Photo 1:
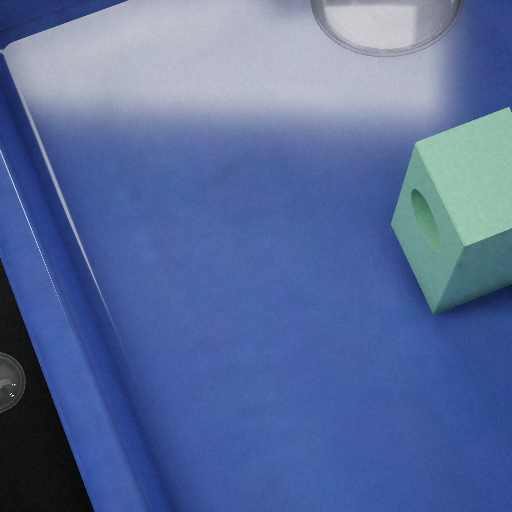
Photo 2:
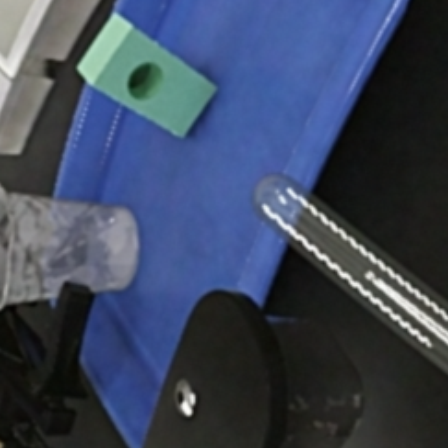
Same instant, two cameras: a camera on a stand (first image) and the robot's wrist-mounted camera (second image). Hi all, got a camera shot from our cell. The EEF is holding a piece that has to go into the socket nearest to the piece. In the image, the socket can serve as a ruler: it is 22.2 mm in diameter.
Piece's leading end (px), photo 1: (21, 370)
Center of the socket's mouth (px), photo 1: (425, 220)
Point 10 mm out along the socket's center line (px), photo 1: (397, 231)
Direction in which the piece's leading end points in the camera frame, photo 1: [0.90, -0.41, -0.15]
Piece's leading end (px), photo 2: (260, 184)
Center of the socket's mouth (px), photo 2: (145, 81)
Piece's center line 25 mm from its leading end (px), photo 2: (308, 225)
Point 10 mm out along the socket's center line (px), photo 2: (151, 87)
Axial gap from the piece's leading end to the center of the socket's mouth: 139 mm
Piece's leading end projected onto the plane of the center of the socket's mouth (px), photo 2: (131, 69)
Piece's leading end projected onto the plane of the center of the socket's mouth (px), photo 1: (432, 211)
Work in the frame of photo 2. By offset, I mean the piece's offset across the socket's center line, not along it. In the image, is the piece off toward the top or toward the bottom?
Top
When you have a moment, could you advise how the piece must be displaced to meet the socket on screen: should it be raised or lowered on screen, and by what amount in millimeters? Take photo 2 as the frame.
Lowered, 12 mm
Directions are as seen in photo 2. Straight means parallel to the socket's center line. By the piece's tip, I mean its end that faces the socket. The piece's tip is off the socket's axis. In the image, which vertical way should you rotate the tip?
Down
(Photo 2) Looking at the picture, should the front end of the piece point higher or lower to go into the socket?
lower
